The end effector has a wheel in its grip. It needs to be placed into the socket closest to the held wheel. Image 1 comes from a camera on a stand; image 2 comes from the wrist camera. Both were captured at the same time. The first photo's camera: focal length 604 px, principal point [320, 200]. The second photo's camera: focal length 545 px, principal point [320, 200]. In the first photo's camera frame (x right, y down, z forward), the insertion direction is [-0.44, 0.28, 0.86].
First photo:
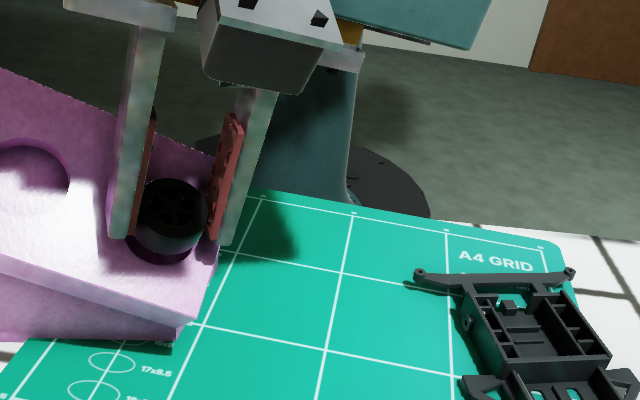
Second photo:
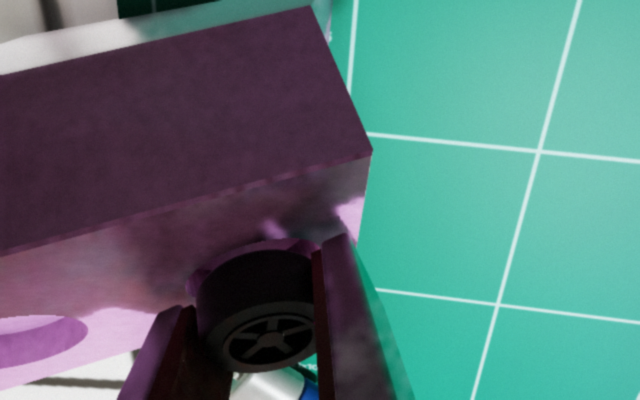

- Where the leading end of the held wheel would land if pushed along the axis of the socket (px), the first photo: [163, 227]
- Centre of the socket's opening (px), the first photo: [162, 227]
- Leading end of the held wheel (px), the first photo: [165, 224]
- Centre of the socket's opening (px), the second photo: [254, 271]
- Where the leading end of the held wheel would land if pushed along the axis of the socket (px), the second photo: [256, 271]
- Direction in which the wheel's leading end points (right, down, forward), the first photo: [-0.42, 0.54, 0.73]
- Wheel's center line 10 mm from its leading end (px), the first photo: [172, 208]
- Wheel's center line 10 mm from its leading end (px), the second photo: [269, 334]

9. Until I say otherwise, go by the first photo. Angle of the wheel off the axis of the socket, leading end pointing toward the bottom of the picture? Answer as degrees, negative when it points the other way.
16

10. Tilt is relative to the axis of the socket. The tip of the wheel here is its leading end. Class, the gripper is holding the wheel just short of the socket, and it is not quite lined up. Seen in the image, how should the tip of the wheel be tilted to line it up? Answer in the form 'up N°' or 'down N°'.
up 16°
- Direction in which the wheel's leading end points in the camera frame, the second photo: [-0.23, -0.70, 0.67]
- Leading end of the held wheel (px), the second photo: [261, 288]

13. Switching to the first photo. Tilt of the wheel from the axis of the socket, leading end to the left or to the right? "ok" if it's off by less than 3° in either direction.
ok
